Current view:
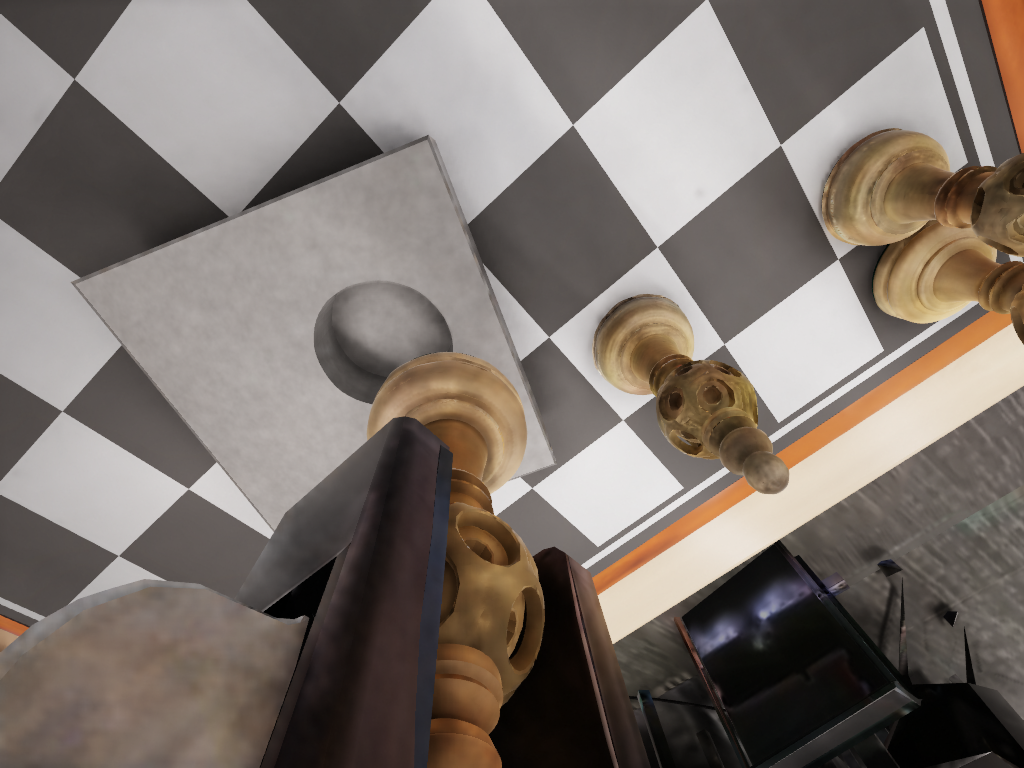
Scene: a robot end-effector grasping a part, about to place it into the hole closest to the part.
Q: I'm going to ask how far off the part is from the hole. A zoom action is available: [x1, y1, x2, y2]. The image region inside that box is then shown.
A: [220, 220, 660, 660]
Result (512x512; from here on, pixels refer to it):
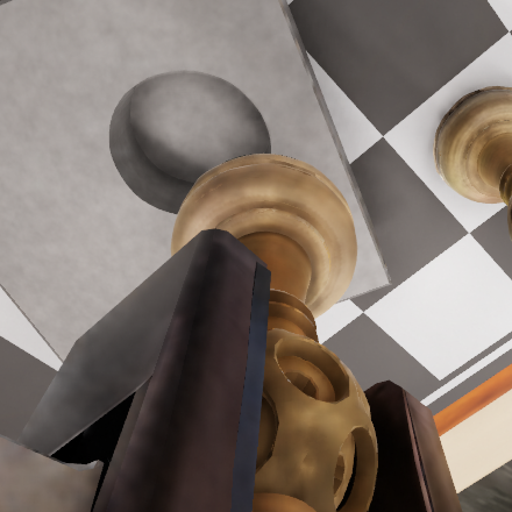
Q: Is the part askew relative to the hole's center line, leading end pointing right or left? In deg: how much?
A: 1° right
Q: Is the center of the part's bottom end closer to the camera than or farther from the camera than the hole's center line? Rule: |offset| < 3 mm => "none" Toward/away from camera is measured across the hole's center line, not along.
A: none
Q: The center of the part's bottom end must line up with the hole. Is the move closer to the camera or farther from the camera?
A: closer
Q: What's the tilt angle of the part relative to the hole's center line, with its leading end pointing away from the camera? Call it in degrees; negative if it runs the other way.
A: 1
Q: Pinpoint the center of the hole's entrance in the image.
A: (191, 147)
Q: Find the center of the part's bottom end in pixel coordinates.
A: (267, 230)
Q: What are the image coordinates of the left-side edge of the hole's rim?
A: (109, 129)
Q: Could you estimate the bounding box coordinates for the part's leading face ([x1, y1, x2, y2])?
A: [179, 151, 351, 300]
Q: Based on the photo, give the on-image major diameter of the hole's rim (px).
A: 165
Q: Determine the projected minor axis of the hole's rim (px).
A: 144
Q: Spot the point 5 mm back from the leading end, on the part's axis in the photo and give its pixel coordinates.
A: (266, 245)
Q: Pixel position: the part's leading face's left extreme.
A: (179, 212)
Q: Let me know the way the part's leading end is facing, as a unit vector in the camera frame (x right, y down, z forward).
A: [-0.09, -0.41, 0.91]
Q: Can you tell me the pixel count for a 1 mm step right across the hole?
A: 5.2
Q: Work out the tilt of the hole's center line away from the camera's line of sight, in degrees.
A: 23
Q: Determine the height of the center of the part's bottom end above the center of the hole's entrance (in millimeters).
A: 24.0
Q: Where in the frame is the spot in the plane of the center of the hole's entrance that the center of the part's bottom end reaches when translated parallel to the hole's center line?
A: (269, 172)
